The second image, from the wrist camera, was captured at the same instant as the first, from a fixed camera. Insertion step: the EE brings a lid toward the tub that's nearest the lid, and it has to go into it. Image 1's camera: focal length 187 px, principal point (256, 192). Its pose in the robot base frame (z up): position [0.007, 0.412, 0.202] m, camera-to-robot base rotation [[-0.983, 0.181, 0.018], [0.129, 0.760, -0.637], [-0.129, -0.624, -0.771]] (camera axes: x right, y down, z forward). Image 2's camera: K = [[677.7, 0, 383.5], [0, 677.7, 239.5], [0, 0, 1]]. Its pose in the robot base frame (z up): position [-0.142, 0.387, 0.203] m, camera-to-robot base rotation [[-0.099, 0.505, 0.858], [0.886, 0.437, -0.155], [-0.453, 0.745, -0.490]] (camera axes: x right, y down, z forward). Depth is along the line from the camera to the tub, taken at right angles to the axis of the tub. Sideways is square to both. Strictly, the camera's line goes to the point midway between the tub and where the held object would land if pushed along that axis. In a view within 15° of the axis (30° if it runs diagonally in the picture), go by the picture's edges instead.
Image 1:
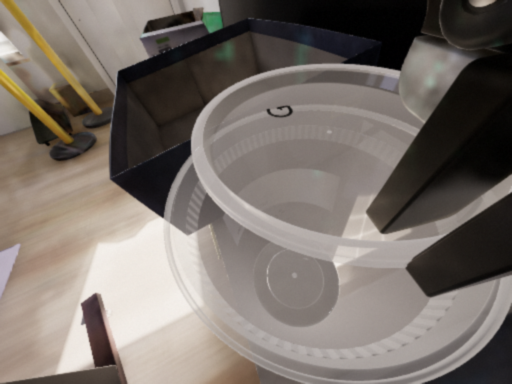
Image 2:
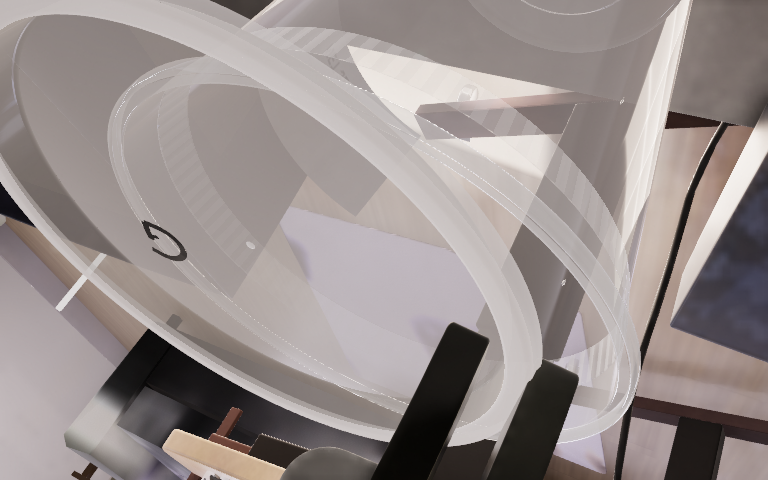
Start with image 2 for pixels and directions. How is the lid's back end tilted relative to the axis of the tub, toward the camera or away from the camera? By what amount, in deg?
toward, 3 degrees

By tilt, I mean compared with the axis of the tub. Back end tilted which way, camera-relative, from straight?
Toward the camera.

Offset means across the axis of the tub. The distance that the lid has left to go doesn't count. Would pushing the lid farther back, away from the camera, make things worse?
No

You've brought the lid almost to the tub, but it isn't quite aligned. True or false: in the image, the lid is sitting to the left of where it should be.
True

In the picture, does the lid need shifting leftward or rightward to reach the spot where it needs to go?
It needs shifting rightward.
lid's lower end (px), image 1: (329, 132)
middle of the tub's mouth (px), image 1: (307, 179)
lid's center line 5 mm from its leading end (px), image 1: (332, 122)
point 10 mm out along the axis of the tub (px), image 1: (310, 161)
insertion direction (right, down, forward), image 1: [0.13, 0.62, 0.77]
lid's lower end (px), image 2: (252, 243)
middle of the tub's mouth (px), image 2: (349, 294)
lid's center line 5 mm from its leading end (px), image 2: (237, 262)
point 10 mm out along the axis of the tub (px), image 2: (325, 333)
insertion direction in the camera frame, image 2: [0.45, -0.74, 0.49]
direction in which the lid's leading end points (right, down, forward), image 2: [0.44, -0.72, 0.54]
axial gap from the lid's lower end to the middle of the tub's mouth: 6.3 mm
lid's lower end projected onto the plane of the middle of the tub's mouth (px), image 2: (269, 219)
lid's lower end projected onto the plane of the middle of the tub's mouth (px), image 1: (326, 144)
